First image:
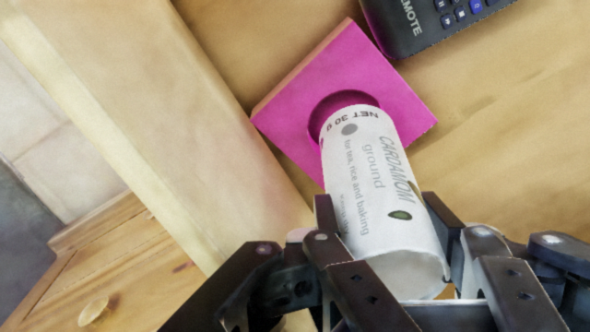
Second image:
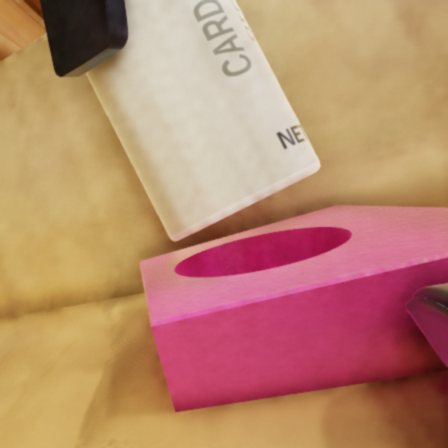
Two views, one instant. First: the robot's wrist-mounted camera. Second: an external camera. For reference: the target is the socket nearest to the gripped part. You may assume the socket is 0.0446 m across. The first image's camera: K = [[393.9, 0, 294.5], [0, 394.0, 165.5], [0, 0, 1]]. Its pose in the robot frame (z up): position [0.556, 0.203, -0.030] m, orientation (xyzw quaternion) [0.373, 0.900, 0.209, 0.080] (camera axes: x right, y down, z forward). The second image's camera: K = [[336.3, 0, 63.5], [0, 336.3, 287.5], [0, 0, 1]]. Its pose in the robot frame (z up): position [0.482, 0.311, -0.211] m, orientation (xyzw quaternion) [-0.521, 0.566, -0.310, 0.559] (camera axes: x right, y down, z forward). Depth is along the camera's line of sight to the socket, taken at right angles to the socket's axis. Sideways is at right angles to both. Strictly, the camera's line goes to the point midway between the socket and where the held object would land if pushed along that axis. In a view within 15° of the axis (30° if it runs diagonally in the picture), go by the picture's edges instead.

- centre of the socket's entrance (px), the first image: [347, 128]
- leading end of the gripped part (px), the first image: [356, 135]
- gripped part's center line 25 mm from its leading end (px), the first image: [364, 166]
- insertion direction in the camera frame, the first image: [-0.01, -0.44, 0.90]
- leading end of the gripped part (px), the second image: [239, 209]
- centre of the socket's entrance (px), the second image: [252, 251]
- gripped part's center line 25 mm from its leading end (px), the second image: [198, 130]
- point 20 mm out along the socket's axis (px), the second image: [237, 183]
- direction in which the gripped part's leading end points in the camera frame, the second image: [0.45, 0.89, -0.02]
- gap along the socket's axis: 13.0 mm
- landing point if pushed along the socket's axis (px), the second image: [249, 254]
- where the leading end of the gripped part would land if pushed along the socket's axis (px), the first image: [352, 127]
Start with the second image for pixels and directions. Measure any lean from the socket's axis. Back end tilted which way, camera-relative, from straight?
Away from the camera.
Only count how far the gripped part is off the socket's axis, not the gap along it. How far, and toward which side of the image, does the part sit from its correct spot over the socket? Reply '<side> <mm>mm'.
left 0.8mm
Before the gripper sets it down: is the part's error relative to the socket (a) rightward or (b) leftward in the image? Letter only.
b
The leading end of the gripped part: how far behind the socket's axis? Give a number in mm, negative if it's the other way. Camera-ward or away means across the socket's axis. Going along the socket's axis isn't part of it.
-3.2
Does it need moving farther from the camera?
Yes.
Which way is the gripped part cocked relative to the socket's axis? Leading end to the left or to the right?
right
